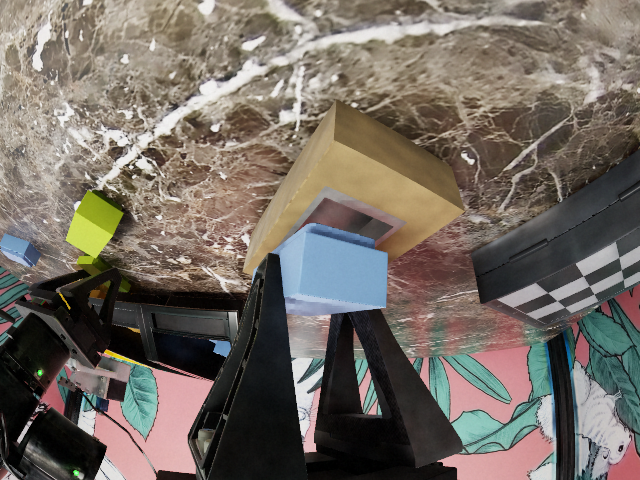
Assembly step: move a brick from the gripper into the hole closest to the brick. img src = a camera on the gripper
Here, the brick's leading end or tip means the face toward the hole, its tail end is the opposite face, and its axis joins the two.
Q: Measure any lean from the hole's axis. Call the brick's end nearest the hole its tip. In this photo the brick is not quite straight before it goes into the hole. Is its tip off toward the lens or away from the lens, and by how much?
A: Toward the lens, 14°
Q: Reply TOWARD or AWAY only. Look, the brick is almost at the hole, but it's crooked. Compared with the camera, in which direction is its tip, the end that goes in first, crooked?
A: TOWARD
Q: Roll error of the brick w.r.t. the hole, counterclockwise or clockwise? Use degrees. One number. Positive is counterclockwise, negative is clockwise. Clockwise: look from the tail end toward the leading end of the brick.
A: 0
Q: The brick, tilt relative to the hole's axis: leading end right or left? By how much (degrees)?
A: 0 degrees
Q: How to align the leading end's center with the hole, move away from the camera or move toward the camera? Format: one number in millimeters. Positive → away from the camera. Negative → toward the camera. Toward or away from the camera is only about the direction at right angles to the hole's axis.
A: +18
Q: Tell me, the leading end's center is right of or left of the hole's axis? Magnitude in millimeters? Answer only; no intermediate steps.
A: 6 mm left
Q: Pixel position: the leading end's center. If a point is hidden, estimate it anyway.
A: [310, 251]
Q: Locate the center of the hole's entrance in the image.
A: [323, 248]
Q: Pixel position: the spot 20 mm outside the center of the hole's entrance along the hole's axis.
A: [320, 285]
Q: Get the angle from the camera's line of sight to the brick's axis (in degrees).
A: 72
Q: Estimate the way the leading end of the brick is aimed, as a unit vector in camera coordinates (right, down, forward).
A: [0.09, -0.94, 0.34]
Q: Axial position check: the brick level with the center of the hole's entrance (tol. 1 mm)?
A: No
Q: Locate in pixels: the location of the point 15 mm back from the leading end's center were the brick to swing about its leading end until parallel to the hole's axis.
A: [306, 284]
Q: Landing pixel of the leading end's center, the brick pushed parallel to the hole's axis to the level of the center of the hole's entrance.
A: [313, 225]
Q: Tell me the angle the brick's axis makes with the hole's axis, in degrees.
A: 14
